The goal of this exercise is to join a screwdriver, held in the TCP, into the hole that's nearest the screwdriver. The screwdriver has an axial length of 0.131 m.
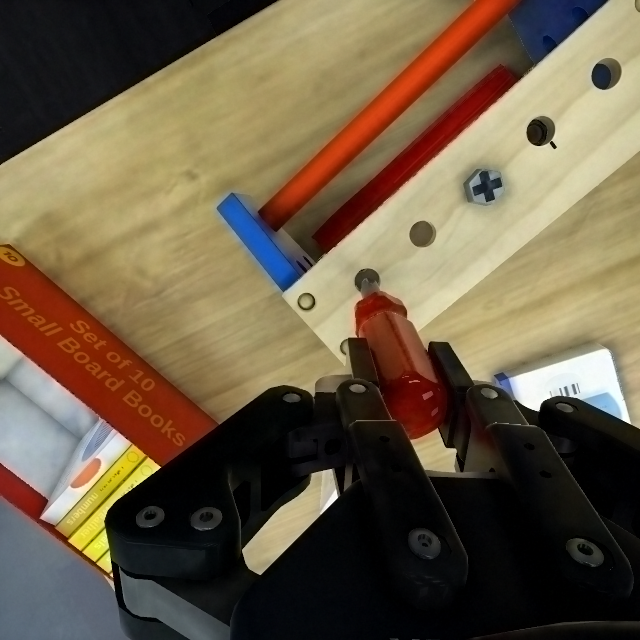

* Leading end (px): (366, 281)
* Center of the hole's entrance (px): (367, 281)
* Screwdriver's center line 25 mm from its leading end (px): (371, 296)
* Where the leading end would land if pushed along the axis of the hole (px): (366, 280)
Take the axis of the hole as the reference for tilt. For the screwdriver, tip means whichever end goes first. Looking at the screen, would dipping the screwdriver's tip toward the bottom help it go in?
Yes
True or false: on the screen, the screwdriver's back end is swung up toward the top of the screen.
False
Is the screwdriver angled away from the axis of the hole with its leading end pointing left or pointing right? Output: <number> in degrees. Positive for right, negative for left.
-3.3
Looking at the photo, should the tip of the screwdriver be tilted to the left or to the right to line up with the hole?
To the right.
